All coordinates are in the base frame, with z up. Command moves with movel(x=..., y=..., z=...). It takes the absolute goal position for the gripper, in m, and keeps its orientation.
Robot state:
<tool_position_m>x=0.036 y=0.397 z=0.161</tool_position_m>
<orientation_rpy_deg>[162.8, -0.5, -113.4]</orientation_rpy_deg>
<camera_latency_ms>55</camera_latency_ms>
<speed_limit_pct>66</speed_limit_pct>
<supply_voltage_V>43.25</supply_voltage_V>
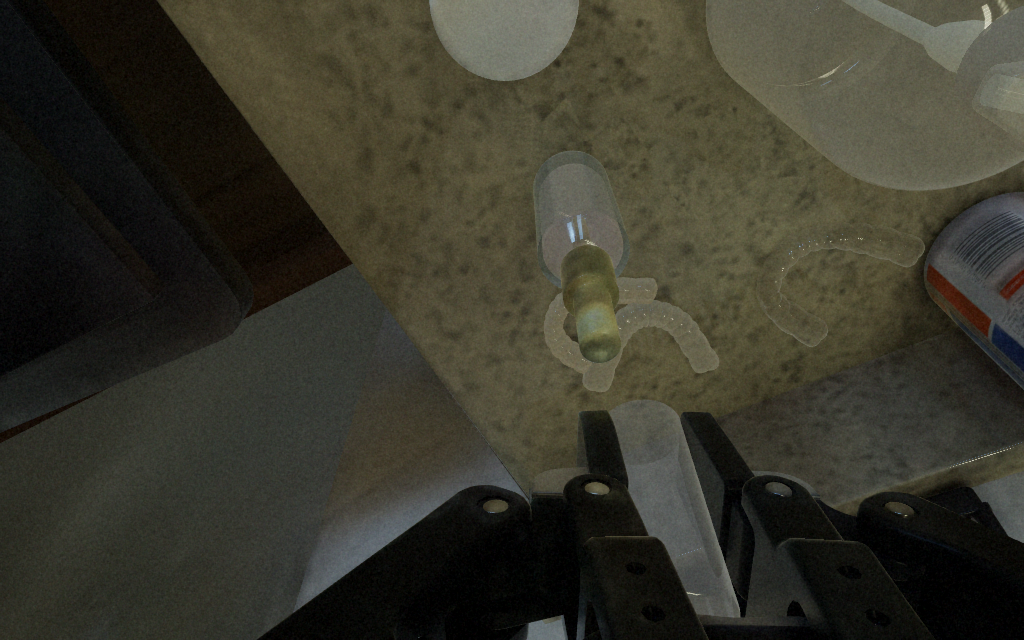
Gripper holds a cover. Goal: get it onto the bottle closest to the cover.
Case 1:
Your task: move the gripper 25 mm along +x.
movel(x=0.061, y=0.397, z=0.161)
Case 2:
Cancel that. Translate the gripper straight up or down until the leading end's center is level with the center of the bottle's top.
movel(x=0.036, y=0.397, z=0.130)
